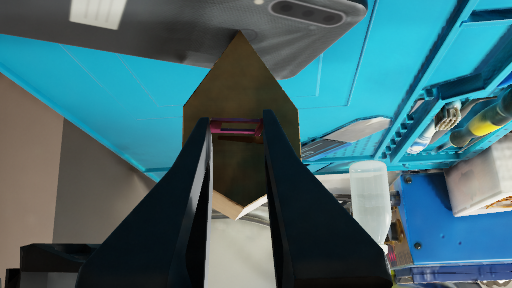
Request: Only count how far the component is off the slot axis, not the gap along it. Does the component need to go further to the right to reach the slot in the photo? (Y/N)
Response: Y

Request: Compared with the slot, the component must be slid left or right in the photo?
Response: Right

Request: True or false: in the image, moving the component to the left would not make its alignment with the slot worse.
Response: False

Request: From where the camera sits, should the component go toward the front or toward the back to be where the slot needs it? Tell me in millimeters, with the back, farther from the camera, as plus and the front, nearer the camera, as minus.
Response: +3 mm

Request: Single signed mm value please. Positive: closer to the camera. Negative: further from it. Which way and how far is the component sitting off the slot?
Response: 3
